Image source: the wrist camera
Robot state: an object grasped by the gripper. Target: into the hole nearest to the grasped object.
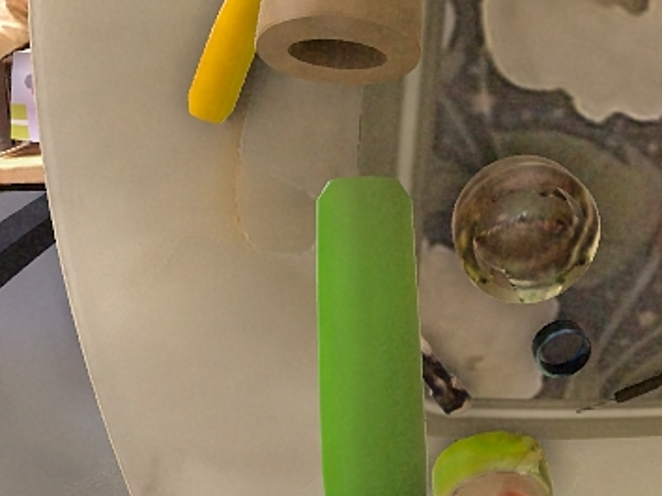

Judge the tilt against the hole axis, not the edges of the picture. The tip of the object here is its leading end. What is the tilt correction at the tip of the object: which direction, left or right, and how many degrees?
Right, 6°
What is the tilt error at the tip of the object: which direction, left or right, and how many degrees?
Left, 6°
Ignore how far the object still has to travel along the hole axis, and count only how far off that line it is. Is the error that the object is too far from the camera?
No
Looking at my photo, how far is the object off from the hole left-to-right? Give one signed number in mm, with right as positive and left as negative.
+6 mm
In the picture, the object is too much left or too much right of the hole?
Too much right
